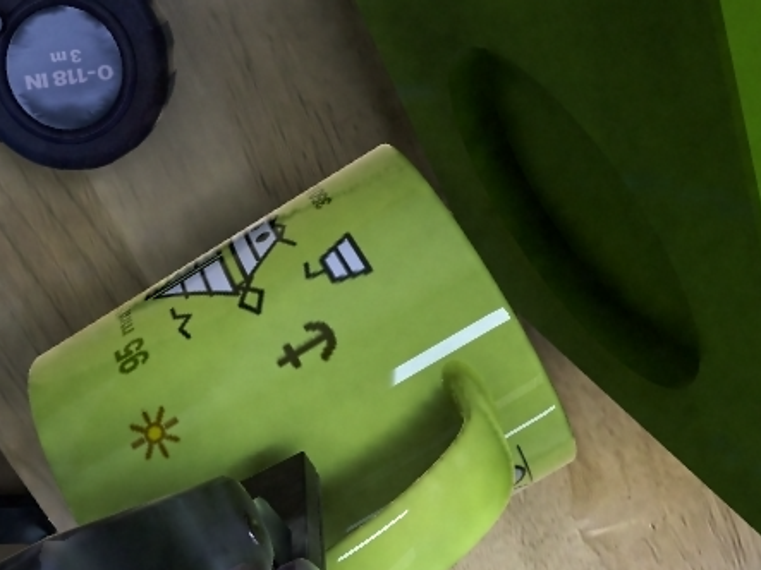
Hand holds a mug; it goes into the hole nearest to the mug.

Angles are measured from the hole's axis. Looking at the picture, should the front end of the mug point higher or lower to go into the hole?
higher
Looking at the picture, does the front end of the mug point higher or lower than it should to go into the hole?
lower
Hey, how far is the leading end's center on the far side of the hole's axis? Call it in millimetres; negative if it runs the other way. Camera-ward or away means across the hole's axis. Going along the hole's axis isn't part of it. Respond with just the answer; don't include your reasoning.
13.3
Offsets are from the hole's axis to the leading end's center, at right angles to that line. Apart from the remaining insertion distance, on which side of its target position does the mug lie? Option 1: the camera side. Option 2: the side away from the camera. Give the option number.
2
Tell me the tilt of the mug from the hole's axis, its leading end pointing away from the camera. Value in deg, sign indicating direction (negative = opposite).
-4
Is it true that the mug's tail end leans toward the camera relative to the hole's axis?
no
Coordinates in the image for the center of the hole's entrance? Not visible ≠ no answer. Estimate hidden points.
[563, 223]
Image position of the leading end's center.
[477, 301]
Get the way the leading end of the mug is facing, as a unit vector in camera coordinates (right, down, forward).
[0.85, -0.51, -0.14]
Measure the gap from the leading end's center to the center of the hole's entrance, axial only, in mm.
21.9 mm
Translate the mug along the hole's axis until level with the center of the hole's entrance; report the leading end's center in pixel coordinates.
[558, 247]
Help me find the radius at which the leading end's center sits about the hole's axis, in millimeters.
13.9 mm
